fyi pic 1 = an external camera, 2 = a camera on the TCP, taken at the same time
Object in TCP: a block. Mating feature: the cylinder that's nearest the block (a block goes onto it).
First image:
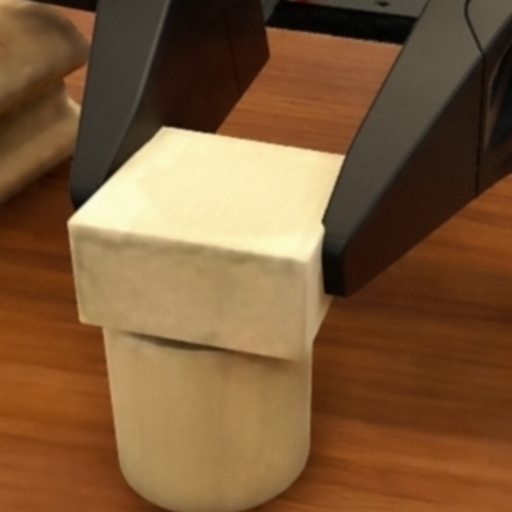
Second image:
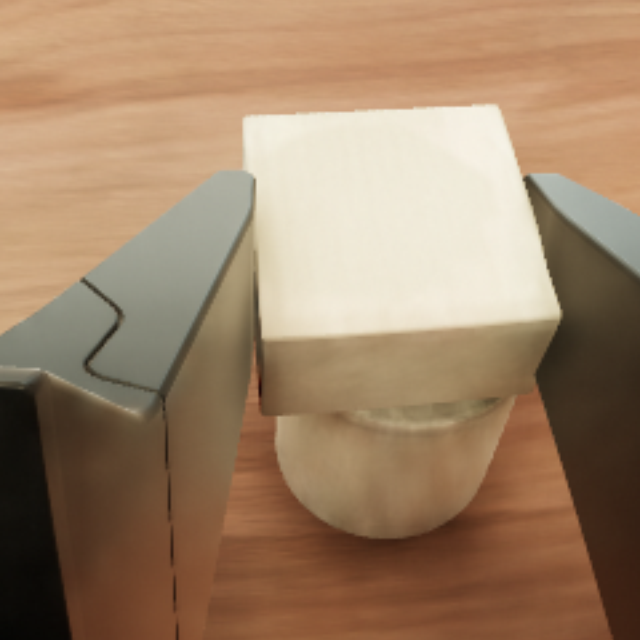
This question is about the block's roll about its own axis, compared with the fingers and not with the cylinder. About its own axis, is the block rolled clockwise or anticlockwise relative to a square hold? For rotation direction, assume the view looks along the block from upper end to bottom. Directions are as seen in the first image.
Anticlockwise

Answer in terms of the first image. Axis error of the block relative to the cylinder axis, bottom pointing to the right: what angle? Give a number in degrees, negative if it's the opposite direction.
-1

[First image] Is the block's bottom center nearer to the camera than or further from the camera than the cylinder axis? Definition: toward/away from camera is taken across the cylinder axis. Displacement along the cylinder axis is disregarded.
Nearer

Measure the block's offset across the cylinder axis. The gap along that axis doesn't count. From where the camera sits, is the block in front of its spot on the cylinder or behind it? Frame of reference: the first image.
in front

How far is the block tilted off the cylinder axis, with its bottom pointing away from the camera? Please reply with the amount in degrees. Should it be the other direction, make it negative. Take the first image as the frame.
-1

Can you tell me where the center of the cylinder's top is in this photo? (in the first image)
[208, 287]

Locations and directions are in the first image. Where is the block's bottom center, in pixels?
[228, 284]

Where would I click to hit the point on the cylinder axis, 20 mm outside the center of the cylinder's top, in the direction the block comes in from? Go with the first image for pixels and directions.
[201, 156]

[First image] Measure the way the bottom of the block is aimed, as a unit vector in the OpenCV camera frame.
[-0.10, 0.81, 0.57]

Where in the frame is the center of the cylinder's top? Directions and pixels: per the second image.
[410, 314]

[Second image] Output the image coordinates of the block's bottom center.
[380, 295]

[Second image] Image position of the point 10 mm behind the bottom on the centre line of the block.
[390, 239]

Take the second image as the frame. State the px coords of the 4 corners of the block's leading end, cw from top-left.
[242, 203], [479, 190], [534, 396], [260, 419]

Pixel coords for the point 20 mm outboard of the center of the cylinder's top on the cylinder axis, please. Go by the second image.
[435, 194]

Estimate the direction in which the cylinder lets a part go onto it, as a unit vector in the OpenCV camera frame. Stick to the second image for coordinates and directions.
[-0.01, 0.73, 0.68]

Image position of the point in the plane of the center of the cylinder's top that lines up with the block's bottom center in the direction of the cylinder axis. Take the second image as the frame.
[379, 306]

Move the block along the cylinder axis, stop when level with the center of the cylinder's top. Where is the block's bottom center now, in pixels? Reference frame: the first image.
[229, 296]

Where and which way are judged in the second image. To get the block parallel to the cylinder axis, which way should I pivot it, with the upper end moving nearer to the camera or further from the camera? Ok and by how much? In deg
Further, 1 deg
